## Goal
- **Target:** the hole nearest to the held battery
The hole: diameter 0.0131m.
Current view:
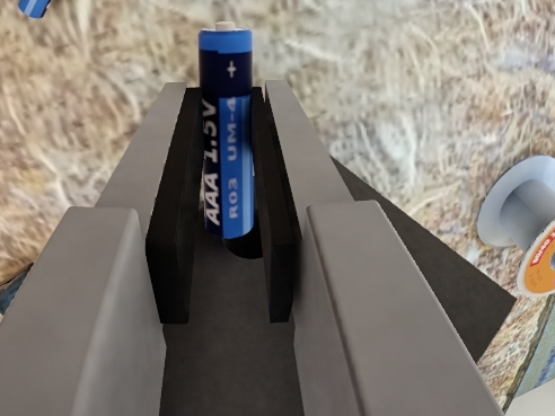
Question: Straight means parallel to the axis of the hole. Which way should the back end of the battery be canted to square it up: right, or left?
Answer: It should be canted right.
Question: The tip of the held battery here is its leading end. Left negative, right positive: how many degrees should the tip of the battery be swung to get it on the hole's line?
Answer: -2°
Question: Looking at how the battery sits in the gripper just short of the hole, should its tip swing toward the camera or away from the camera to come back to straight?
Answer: Its tip should swing 26° away from the camera.
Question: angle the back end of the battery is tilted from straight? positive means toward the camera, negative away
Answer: -26°
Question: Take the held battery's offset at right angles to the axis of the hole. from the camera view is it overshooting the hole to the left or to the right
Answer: to the left
